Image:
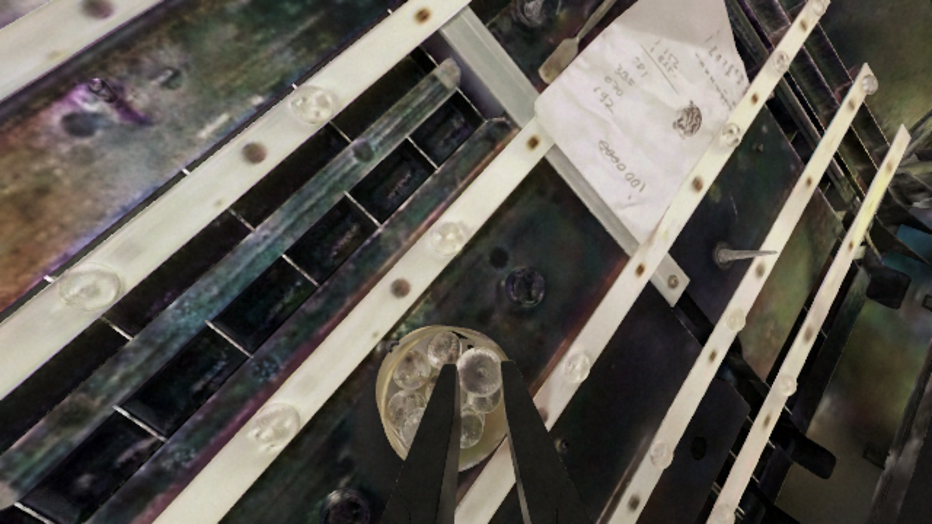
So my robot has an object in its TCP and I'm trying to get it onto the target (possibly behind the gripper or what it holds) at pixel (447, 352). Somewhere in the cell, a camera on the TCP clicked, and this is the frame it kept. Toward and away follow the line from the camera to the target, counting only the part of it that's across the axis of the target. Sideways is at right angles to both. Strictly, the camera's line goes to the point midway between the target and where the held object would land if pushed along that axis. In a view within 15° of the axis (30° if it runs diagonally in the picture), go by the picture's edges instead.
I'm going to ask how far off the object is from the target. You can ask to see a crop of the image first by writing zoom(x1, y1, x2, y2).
zoom(370, 290, 520, 440)
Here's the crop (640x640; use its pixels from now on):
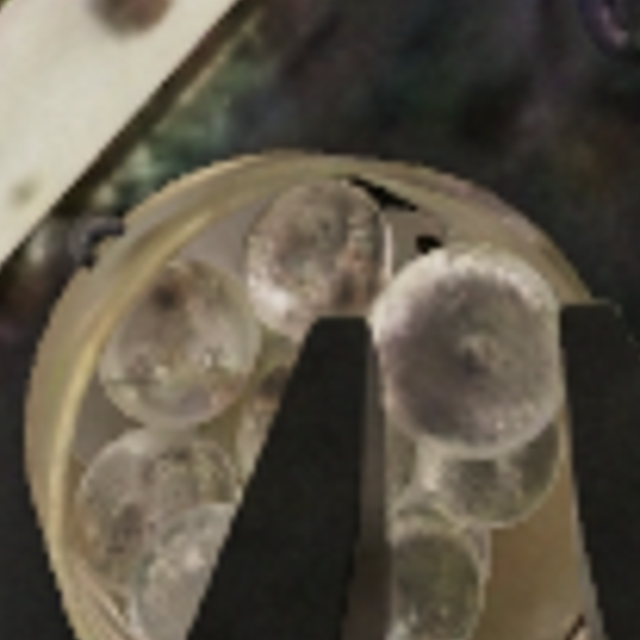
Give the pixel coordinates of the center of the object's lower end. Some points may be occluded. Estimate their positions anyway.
(471, 348)
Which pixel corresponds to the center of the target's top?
(329, 267)
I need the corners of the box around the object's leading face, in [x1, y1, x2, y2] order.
[367, 242, 575, 457]
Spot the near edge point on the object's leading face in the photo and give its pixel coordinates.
(383, 292)
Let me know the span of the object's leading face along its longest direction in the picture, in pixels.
216 px
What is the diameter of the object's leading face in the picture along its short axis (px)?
206 px
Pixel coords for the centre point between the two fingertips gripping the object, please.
(456, 337)
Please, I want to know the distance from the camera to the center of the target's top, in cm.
15.8 cm
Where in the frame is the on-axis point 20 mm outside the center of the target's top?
(401, 309)
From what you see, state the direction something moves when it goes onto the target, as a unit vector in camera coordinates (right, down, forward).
[-0.35, 0.05, 0.93]
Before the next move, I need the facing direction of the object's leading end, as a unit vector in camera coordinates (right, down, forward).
[0.05, 0.17, 0.98]
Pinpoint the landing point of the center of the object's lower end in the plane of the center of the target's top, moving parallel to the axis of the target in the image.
(331, 268)
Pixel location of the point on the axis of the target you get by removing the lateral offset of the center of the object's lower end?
(469, 347)
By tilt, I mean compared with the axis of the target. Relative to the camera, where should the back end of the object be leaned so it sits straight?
Away from the camera
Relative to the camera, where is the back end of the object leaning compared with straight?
Toward the camera
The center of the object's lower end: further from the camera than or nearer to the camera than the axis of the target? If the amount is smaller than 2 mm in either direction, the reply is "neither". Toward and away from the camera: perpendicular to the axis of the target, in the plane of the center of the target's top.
neither
